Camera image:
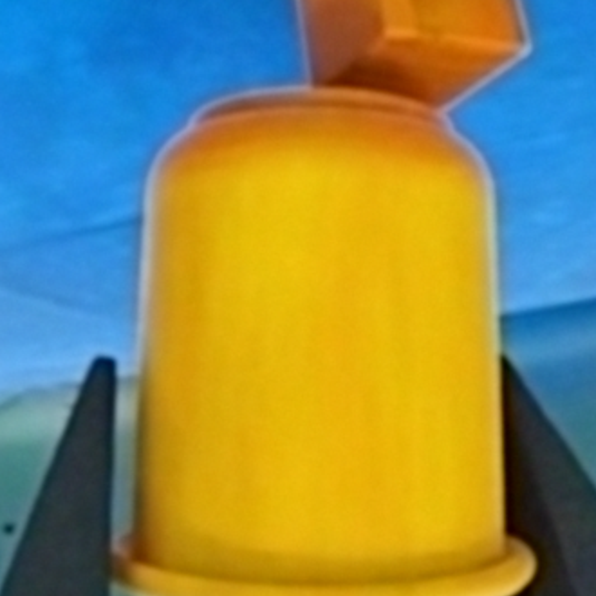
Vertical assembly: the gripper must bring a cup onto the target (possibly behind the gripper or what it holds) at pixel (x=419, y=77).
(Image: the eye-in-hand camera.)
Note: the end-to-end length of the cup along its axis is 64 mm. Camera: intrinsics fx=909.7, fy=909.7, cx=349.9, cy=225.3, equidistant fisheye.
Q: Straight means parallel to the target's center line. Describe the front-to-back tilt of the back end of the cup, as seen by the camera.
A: Leaning away from the camera
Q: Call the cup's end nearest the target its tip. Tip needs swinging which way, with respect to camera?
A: Away from the camera.
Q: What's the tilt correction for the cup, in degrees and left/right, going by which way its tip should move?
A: 9° left
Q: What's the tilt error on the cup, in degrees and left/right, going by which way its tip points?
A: 9° right
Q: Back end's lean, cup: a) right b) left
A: b
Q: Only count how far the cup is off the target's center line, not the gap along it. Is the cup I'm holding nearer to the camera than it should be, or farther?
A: It's nearer than it should be.
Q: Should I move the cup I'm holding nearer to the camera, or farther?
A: I should move it farther.
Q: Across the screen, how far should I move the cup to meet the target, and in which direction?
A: 15.7 mm to the right
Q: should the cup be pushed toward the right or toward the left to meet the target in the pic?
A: toward the right
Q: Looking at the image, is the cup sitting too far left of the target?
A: Yes
